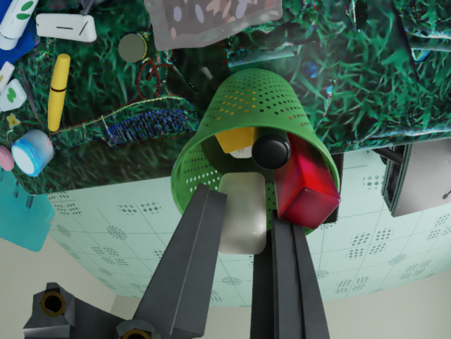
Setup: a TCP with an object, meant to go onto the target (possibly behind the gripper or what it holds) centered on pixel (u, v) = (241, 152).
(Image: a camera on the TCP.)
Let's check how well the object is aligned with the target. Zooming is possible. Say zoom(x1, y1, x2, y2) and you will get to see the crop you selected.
zoom(160, 60, 360, 260)
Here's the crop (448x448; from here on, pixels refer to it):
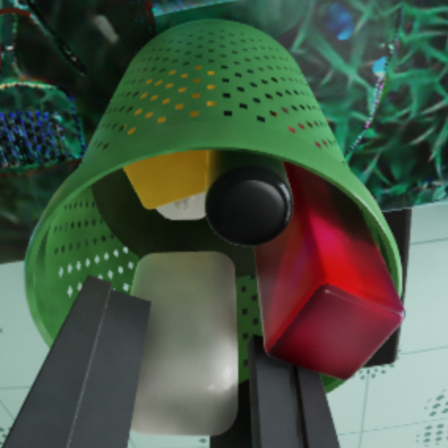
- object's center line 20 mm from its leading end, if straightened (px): (181, 358)
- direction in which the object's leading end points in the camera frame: [0.11, -0.55, 0.83]
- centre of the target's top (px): (182, 206)
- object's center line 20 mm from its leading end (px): (181, 353)
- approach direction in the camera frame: [0.11, -0.61, 0.78]
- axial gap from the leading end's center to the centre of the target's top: 48.4 mm
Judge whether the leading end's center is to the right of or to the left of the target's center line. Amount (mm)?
3.0 mm right
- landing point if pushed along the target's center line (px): (194, 178)
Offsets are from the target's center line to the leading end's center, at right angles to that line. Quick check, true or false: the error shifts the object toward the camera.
True
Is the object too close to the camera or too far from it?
Too close
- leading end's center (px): (186, 289)
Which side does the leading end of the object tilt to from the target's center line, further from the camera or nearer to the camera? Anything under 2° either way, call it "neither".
further
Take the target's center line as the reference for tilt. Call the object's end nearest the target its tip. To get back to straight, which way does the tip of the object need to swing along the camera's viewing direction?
Toward the camera
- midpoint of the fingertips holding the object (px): (183, 363)
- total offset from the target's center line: 10.8 mm
